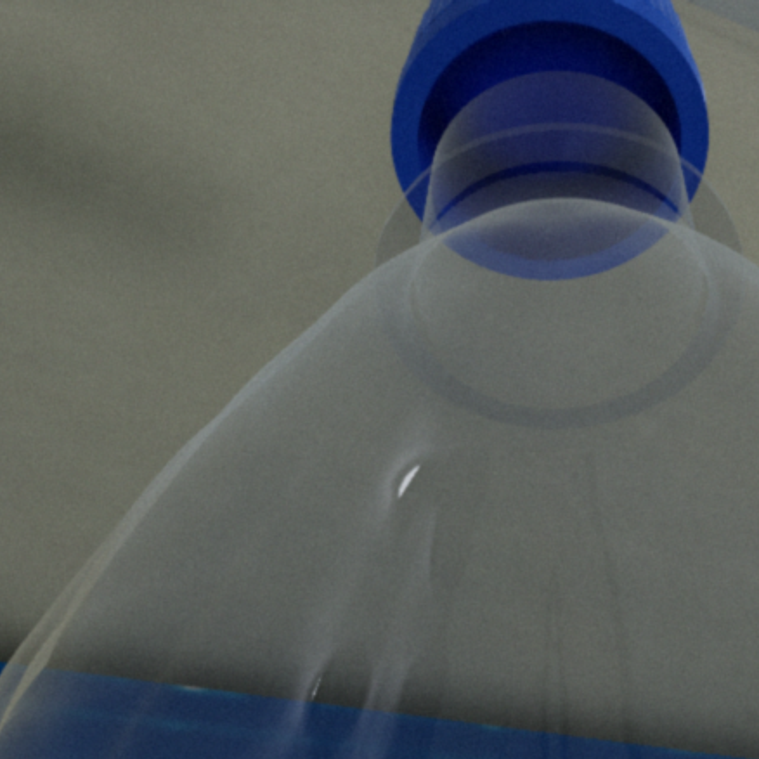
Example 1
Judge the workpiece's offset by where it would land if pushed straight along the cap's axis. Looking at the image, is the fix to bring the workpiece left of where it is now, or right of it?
The fix is to bring it left.
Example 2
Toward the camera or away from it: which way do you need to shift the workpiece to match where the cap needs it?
Toward
